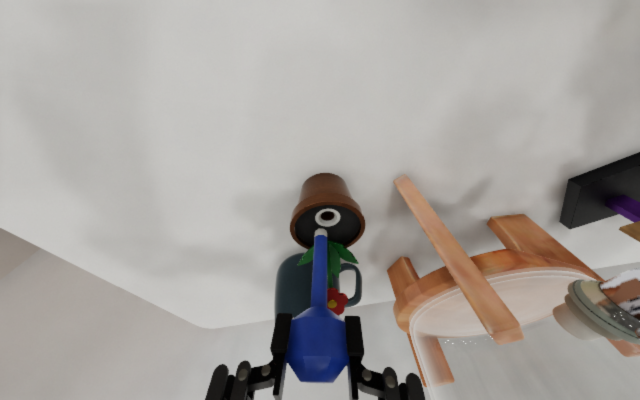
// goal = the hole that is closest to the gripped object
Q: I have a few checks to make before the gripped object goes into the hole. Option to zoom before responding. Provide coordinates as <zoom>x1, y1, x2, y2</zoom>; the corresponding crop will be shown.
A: <zoom>270, 180, 370, 280</zoom>
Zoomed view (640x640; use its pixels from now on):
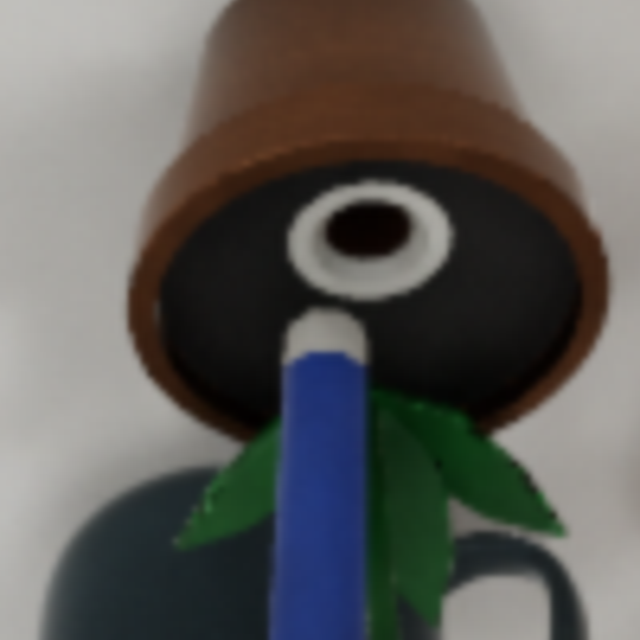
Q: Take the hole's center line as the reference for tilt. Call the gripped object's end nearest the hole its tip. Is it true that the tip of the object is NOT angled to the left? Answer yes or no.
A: yes
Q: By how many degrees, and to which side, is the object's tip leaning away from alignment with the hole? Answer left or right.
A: 4 degrees, right
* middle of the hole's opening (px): [369, 242]
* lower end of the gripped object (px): [326, 329]
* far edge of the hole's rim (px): [371, 281]
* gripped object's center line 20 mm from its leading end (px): [322, 470]
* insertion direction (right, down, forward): [-0.04, -0.64, 0.77]
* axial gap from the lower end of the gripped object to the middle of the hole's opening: 14.7 mm
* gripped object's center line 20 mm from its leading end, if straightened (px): [333, 462]
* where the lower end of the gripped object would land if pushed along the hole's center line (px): [322, 247]
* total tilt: 6°
